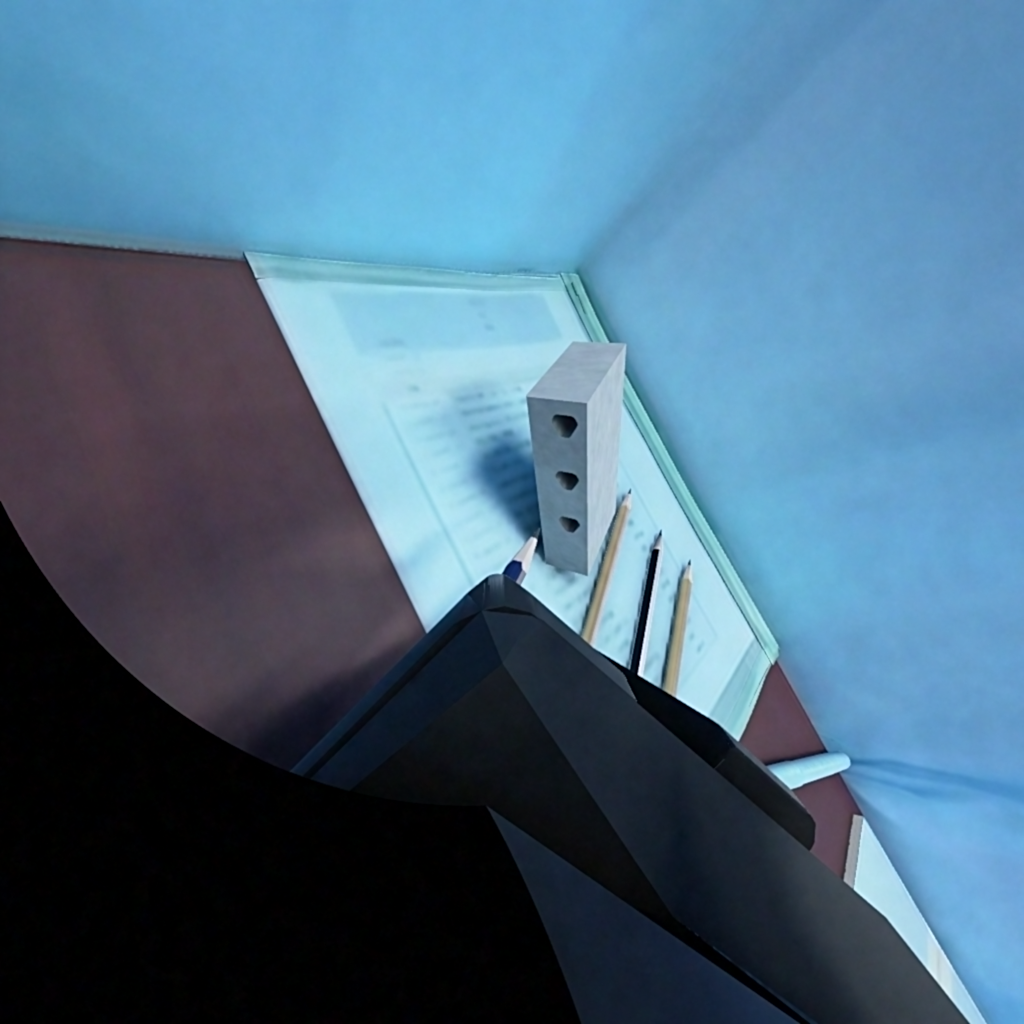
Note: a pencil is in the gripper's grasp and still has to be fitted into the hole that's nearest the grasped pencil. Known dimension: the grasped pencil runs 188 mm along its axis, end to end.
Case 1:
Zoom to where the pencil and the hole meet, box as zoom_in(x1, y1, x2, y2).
zoom_in(480, 440, 640, 600)
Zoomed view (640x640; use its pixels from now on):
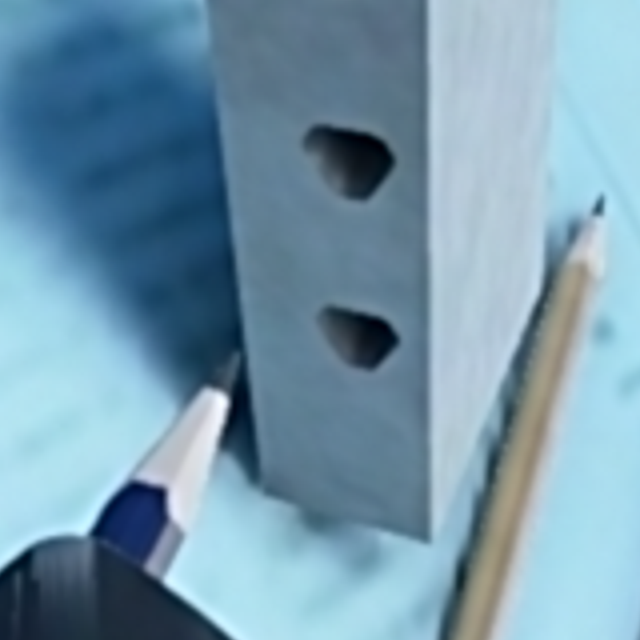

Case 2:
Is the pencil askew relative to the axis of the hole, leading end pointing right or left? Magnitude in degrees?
left, 1°
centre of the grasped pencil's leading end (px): (239, 352)
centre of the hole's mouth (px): (348, 161)
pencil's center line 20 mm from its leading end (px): (147, 522)
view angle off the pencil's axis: 49°
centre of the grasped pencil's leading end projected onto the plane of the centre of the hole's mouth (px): (355, 150)
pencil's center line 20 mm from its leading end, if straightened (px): (138, 526)
